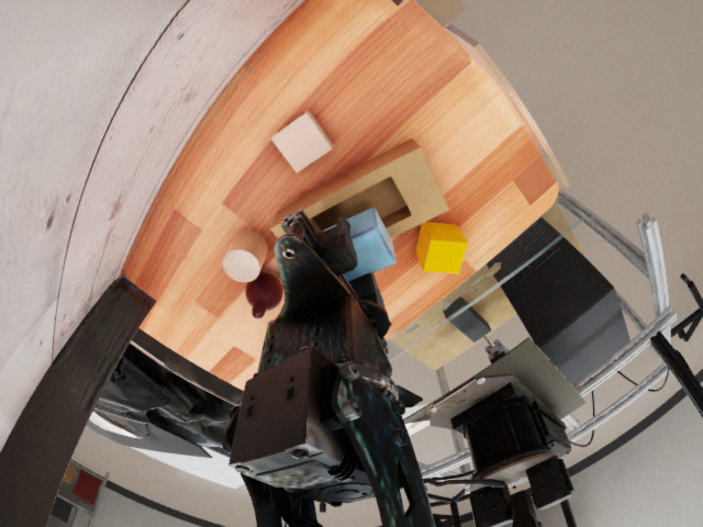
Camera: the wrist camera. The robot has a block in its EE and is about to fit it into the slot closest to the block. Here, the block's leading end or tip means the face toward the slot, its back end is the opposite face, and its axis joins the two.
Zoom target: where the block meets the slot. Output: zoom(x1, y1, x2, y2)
zoom(240, 100, 490, 350)
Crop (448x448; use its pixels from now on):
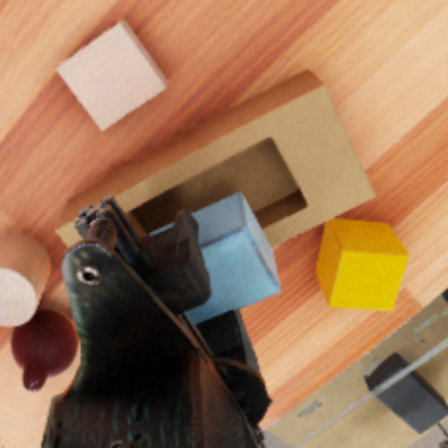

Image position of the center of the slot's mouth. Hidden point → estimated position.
(213, 211)

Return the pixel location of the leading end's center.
(184, 254)

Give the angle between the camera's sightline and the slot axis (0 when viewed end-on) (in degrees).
25°

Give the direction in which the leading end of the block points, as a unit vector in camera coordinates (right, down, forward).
[0.00, -0.55, 0.84]

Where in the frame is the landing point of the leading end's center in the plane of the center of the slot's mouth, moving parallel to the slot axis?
(184, 248)

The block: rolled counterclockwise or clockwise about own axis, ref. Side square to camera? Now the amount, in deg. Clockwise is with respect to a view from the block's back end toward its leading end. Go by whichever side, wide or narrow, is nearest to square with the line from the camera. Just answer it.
counterclockwise, 30°

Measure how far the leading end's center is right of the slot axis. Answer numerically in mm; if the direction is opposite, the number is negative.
-11.8

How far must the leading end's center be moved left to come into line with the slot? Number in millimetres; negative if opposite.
-11.8

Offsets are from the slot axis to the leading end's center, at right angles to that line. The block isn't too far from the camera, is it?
Yes, it is.

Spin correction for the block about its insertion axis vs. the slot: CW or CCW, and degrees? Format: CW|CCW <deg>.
CCW 2
